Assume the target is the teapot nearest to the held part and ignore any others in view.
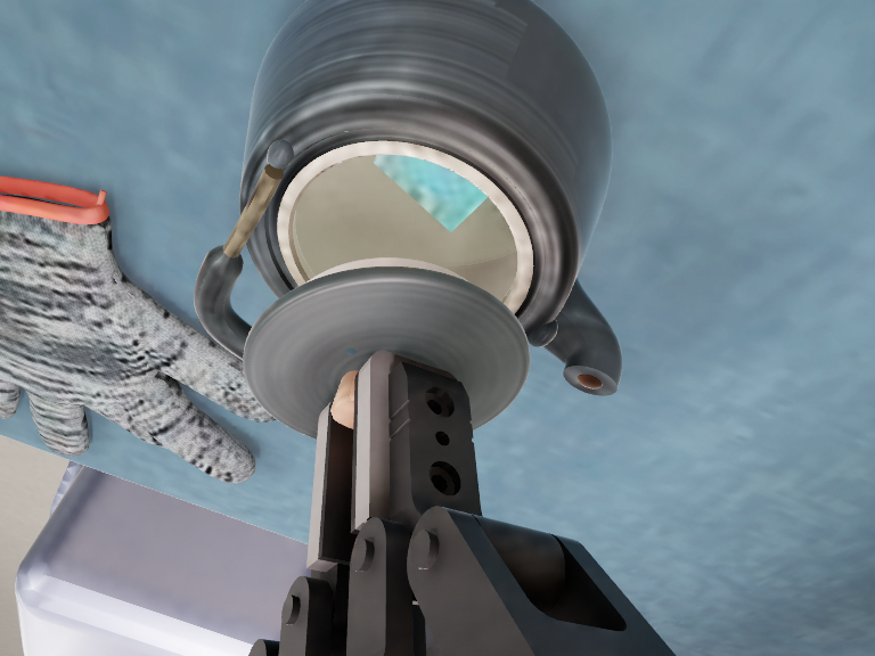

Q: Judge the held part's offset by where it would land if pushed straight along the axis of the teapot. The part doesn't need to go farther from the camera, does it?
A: No, it doesn't.
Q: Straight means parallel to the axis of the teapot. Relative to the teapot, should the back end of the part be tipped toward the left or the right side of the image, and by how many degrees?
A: Toward the left side, 14 degrees
